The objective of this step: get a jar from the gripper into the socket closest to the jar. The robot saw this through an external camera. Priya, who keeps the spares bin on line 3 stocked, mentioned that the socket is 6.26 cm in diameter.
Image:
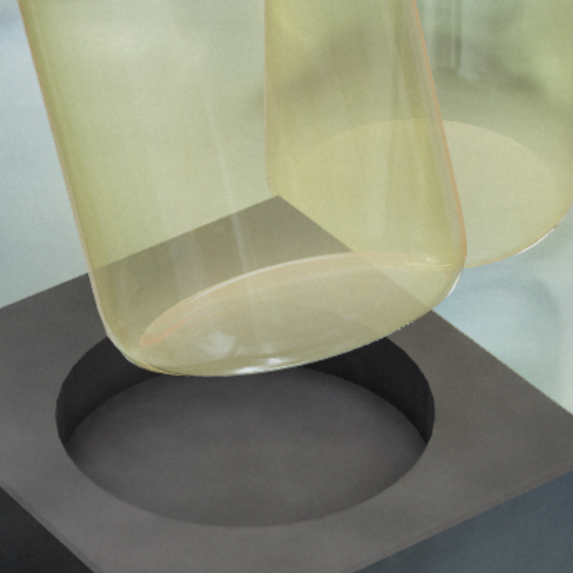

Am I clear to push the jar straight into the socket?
Not yet. Swing the jar's upper end 12.9° to the right and 15.7° nearer to the camera, pivoting on its lower end. Shift the jar 7.8 mm to the left and 9.7 mm nearer to the camera. Then slide it straight in.
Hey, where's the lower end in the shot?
[291, 312]
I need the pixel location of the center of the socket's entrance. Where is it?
[244, 409]
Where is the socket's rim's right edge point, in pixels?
[435, 408]
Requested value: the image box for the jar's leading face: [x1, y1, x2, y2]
[123, 245, 463, 384]
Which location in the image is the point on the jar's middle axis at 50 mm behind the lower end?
[222, 26]
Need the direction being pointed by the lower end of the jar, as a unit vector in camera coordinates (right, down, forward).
[0.24, 0.91, 0.35]
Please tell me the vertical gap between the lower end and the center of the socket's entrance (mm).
12.6 mm
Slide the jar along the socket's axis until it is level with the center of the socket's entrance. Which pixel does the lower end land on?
[291, 374]
